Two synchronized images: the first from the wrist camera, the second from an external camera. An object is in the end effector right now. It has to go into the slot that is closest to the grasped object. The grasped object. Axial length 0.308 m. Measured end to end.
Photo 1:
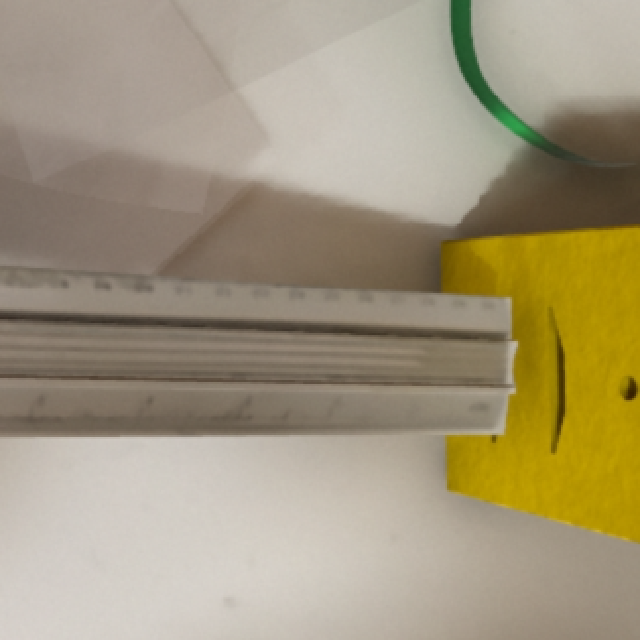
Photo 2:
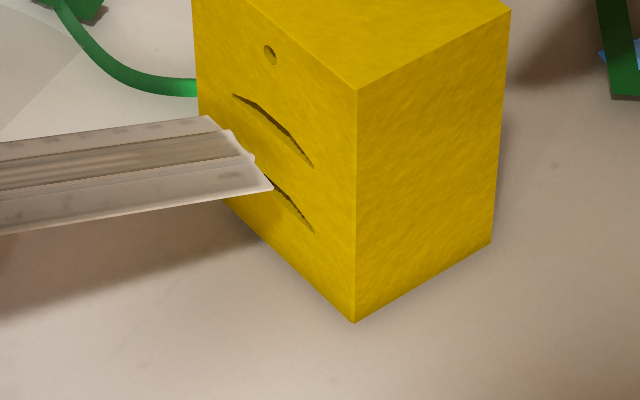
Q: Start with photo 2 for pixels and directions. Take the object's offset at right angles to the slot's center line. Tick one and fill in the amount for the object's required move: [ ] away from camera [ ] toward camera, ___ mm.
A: Toward camera, 6.6 mm

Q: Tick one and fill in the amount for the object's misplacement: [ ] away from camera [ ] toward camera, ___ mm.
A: Away from camera, 6.6 mm

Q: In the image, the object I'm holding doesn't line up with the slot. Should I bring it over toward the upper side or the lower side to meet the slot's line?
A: upper

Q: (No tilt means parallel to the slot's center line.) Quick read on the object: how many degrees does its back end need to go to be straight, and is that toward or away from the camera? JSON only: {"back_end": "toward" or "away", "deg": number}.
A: {"back_end": "away", "deg": 11}

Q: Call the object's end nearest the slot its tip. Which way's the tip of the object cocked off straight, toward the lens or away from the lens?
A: Away

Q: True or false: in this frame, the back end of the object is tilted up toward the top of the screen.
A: True

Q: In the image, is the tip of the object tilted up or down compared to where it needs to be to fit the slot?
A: down
